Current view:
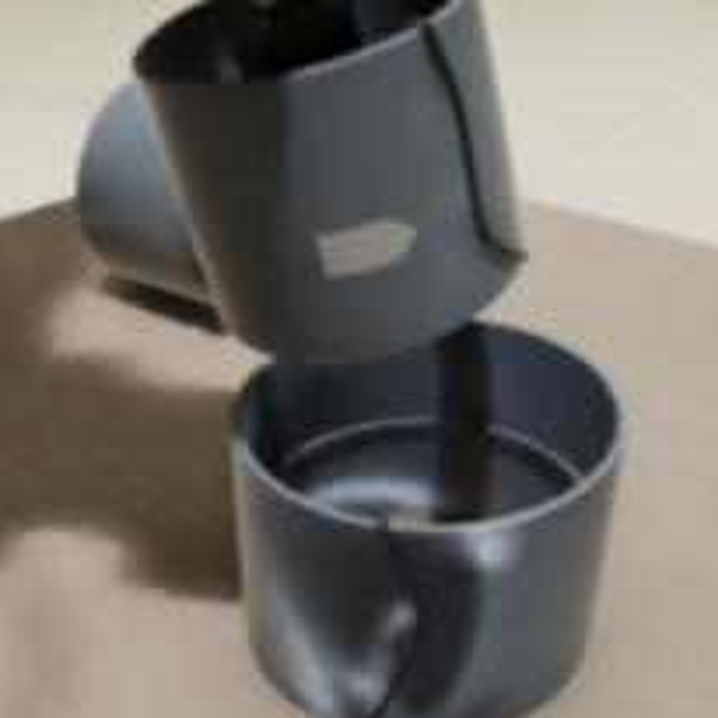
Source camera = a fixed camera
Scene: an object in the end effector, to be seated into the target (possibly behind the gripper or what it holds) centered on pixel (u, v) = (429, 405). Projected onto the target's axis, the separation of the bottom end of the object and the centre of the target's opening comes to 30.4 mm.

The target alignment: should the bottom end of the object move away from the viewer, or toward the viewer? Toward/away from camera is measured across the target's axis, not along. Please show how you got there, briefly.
Leading end at x=373, y=267, target at x=429, y=405
Gap along the axis ≈ 30.4 mm
Pushed straight in, it lands at x=373, y=385
Its miss has a component of 20.3 px away from the viewer
Scale that way ≈ 2.29 px/mm
Offset = 20.3 / 2.29 = 8.9 mm
So: toward
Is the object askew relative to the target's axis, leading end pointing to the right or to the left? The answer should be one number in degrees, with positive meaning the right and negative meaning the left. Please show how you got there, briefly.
Leading end at x=373, y=267
30 mm back along its center line: x=341, y=148
If it were straight, that would be at x=371, y=137
The difference has a component of 29.0 px to the left
At about 4.77 px/mm, that's 29.0 / 4.77 = 6.1 mm
Its top leans asin(6.1 / 30) = 12° that way, so its leading end points to the right
So: 12
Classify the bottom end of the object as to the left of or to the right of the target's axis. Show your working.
Leading end at x=373, y=267, target at x=429, y=405
Gap along the axis ≈ 30.4 mm
Pushed straight in, it lands at x=373, y=385
Its miss has a component of 55.7 px to the left
Scale that way ≈ 4.35 px/mm
Offset = 55.7 / 4.35 = 12.8 mm
So: left
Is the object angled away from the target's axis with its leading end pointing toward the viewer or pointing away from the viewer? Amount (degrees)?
away, 8°
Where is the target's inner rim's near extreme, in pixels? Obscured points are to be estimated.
x=431, y=525
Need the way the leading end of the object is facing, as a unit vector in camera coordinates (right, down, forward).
[0.29, 0.88, 0.38]
